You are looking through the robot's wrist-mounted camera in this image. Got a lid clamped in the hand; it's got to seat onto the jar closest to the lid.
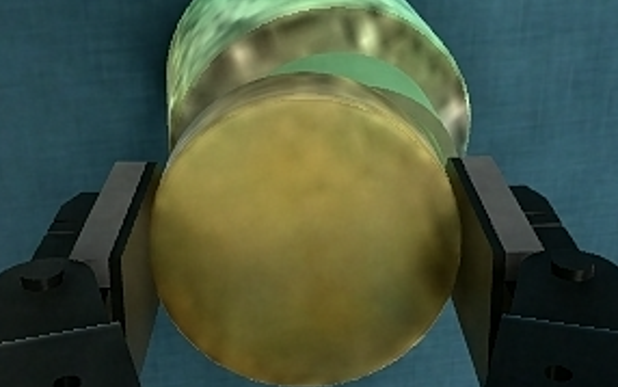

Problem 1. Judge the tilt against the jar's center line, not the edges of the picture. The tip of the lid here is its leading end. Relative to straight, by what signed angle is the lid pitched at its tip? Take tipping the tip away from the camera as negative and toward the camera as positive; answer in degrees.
-15°
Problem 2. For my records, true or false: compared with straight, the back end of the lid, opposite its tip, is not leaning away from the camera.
True
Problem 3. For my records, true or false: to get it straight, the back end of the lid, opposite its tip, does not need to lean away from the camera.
False
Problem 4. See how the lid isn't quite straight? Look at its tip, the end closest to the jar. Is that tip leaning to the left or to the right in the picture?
Right
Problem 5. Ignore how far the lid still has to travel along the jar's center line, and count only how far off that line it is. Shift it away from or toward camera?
Away
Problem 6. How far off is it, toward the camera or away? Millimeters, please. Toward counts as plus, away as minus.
+5.6 mm
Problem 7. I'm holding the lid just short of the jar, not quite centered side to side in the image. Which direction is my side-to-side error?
Leftward.
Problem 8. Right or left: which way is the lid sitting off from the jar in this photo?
left
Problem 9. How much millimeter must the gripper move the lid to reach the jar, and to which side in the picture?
7.3 mm to the right
